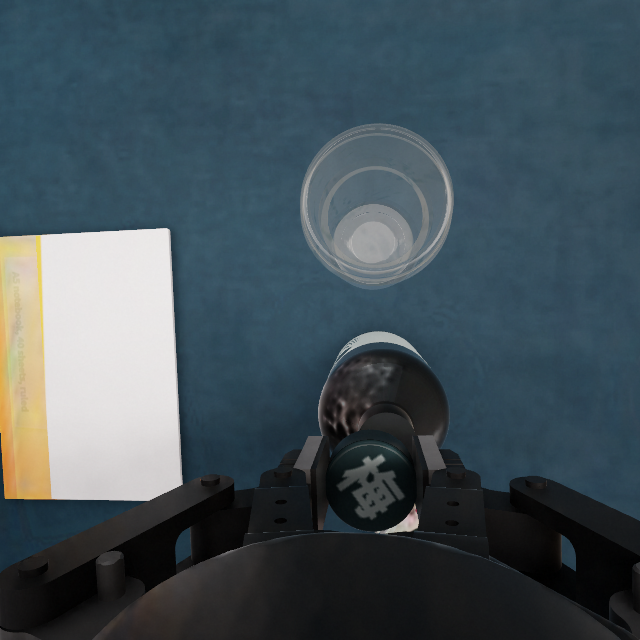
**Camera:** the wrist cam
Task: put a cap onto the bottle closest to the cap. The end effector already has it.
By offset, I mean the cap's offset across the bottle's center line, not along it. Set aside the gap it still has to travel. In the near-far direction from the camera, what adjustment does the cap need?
Move it nearer the camera.
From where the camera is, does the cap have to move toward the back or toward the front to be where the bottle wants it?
front
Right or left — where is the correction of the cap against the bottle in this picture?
Right
